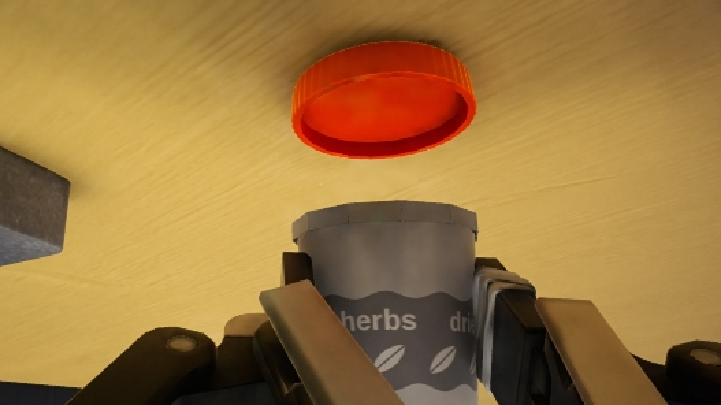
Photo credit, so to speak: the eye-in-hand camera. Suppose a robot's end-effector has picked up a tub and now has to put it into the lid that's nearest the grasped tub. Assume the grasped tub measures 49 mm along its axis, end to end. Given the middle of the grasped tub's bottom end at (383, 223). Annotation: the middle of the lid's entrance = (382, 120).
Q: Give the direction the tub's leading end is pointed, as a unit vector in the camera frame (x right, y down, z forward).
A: [0.01, -0.95, 0.33]

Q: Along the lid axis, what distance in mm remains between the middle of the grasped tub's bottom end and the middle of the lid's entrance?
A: 34 mm

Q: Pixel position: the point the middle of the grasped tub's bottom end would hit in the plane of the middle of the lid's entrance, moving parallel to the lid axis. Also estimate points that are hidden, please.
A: (372, 103)

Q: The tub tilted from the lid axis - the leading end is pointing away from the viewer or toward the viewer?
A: toward

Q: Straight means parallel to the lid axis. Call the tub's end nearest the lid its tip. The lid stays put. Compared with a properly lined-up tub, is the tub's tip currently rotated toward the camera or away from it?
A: The tip is rotated 7° toward the camera.

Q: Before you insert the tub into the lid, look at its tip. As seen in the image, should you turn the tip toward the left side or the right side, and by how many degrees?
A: The left side, 2 degrees

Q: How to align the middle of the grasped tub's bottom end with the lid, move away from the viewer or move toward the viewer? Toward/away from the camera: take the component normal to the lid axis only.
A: away
